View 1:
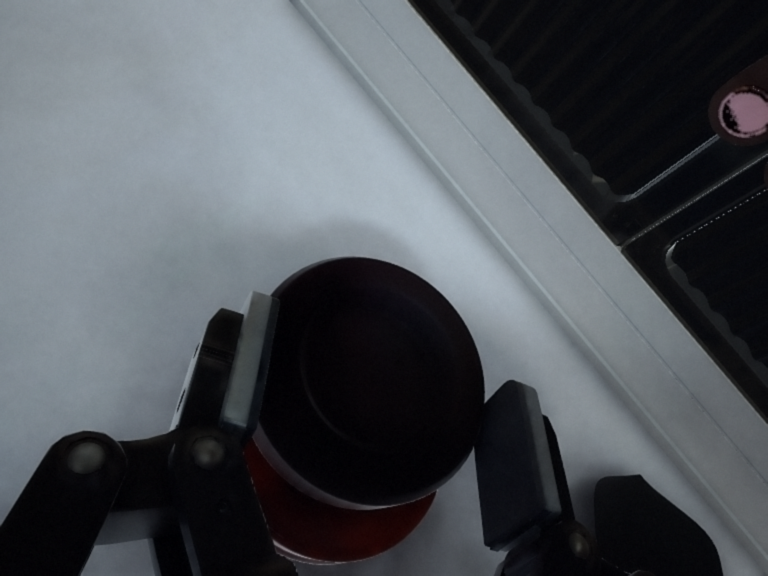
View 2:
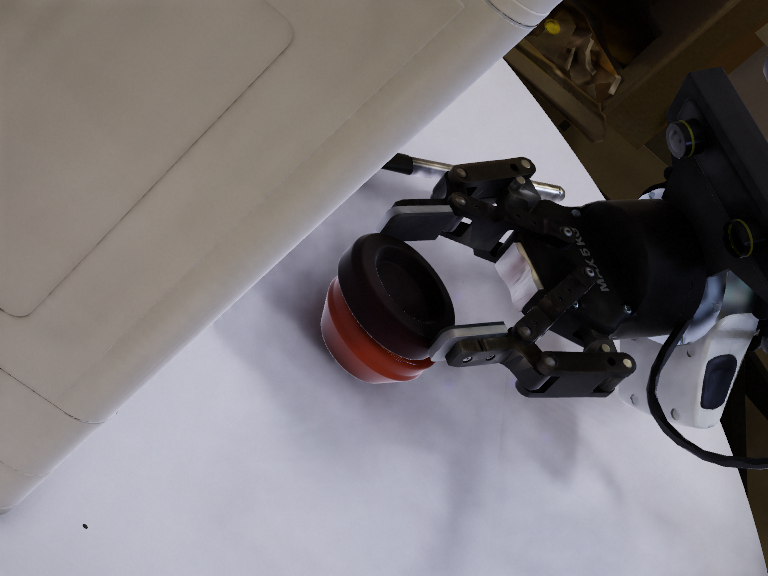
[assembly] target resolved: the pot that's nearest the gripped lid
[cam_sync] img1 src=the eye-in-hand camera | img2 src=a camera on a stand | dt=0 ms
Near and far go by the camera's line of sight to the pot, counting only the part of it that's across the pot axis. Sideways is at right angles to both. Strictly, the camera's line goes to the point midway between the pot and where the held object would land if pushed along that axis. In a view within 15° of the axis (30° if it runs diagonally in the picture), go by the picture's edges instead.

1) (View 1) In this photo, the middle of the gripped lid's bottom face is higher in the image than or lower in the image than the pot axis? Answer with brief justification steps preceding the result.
Leading end at [356, 384], pot at [343, 431]
Gap along the axis ≈ 5.9 mm
Pushed straight on, it lands at [348, 390]
Its miss has a component of 41.5 px up in the image
Scale that way ≈ 3.51 px/mm
Offset = 41.5 / 3.51 = 11.8 mm
Answer: Higher
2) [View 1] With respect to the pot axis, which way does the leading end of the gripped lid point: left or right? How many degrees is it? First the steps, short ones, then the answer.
Leading end at [356, 384]
10 mm back along its center line: [371, 373]
If it were straight, that would be at [371, 373]
The difference has a component of 0.4 px left
At about 3.51 px/mm, that's 0.4 / 3.51 = 0.1 mm
Its tail end leans asin(0.1 / 10) = 1° that way, so its leading end points right
Answer: Right, 1°
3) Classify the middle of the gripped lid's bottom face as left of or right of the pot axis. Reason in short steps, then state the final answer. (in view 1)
Leading end at [356, 384], pot at [343, 431]
Gap along the axis ≈ 5.9 mm
Pushed straight on, it lands at [348, 390]
Its miss has a component of 3.4 px right
Scale that way ≈ 3.35 px/mm
Offset = 3.4 / 3.35 = 1.0 mm
Answer: Right
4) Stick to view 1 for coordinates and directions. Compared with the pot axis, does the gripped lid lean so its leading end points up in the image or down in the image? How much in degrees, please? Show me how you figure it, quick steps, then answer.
Leading end at [356, 384]
10 mm back along its center line: [371, 373]
If it were straight, that would be at [371, 373]
The difference has a component of 0.5 px down in the image
At about 3.61 px/mm, that's 0.5 / 3.61 = 0.1 mm
Its tail end leans asin(0.1 / 10) = 1° that way, so its leading end points up in the image
Answer: Up, 1°
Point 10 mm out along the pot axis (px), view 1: [358, 422]
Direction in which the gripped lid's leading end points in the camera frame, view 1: [-0.42, 0.41, 0.81]
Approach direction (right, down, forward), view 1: [-0.43, 0.42, 0.80]
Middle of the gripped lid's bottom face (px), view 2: [386, 304]
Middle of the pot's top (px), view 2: [394, 311]
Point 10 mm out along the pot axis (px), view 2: [407, 300]
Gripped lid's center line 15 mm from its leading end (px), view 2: [407, 287]
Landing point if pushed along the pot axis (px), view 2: [379, 310]
